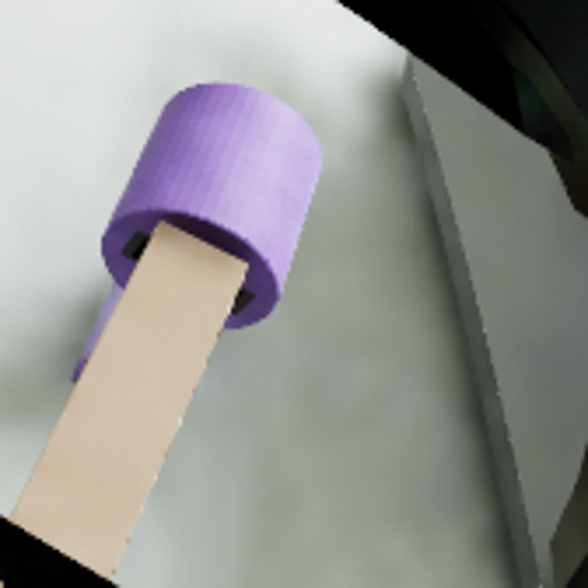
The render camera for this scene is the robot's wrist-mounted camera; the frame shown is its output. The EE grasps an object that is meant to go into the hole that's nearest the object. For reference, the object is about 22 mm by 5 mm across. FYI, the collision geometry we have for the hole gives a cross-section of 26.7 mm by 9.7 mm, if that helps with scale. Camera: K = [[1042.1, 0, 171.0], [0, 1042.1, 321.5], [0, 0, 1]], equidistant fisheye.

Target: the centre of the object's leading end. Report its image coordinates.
[201, 247]

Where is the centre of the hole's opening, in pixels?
[187, 274]

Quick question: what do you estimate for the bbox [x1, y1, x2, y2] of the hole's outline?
[130, 237, 245, 309]

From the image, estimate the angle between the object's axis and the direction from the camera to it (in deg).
54°

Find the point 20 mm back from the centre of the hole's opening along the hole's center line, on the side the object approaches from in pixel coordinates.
[160, 342]

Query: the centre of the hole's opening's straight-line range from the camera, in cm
24.4 cm

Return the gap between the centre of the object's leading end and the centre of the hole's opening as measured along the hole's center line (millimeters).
1.9 mm

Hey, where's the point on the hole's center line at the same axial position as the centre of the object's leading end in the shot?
[185, 280]

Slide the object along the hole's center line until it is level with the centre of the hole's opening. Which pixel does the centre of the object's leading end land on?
[204, 241]

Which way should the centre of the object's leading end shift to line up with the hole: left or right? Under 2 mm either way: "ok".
ok

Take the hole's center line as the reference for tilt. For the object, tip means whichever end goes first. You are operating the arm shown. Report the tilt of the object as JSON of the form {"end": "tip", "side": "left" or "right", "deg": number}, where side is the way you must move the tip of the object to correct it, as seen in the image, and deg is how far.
{"end": "tip", "side": "left", "deg": 3}

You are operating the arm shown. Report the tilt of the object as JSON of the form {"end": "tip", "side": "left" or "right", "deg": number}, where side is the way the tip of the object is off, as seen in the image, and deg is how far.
{"end": "tip", "side": "right", "deg": 3}

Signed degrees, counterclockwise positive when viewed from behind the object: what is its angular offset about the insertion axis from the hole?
+9

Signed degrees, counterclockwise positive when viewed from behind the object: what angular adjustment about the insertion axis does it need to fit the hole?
-9

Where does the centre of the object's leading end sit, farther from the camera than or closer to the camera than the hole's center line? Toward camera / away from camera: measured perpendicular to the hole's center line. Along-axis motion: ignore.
closer

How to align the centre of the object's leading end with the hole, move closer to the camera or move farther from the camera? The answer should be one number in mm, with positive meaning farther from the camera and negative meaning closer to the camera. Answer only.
14.3
